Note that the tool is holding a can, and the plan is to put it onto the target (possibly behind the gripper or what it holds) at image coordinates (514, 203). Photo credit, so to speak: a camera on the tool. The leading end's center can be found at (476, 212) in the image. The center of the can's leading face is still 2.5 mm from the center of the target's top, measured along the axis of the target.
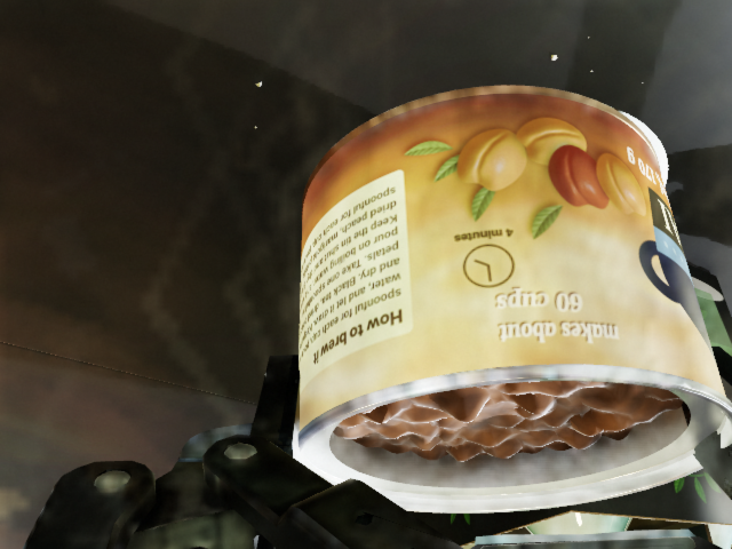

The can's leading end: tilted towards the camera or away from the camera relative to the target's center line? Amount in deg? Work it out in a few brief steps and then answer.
Leading end at (476, 212)
50 mm back along its center line: (500, 408)
If it were straight, that would be at (502, 408)
The difference has a component of 0.6 px towards the camera
At about 1.66 px/mm, that's 0.6 / 1.66 = 0.4 mm
Its back end leans asin(0.4 / 50) = 0° that way
Final answer: 0°

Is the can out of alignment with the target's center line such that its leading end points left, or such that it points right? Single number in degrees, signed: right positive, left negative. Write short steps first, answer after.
Leading end at (476, 212)
50 mm back along its center line: (500, 408)
If it were straight, that would be at (502, 408)
The difference has a component of 2.0 px left
At about 4.87 px/mm, that's 2.0 / 4.87 = 0.4 mm
Its back end leans asin(0.4 / 50) = 0° that way
Final answer: 0

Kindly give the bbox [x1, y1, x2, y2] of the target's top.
[368, 99, 667, 277]

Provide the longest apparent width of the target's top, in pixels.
304 px

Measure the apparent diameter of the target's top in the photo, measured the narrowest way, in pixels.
170 px

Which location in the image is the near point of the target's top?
(502, 101)

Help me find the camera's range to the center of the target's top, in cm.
18.4 cm

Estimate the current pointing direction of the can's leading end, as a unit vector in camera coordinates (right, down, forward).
[-0.02, -0.86, 0.52]

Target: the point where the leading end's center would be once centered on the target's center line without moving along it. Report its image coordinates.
(515, 211)

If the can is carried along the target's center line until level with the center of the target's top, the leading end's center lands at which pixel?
(475, 204)
